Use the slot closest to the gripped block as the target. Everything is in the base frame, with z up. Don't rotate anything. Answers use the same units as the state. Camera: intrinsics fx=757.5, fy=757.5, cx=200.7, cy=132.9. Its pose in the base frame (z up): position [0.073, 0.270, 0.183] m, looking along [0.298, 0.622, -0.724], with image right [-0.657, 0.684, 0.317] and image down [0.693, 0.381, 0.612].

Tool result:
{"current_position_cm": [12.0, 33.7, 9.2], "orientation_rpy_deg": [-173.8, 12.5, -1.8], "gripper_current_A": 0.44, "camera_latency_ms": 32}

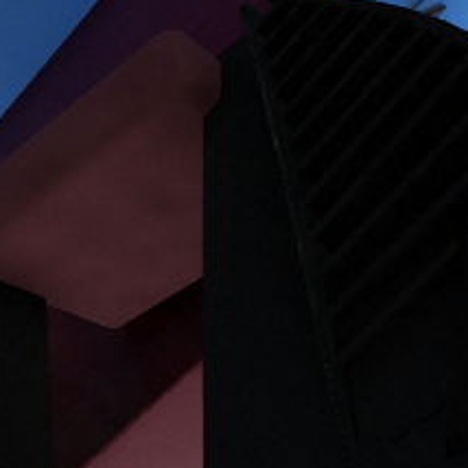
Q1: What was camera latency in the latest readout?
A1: 32 ms
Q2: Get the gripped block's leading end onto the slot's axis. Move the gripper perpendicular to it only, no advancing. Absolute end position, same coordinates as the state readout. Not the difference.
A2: [12.1, 33.7, 8.4]
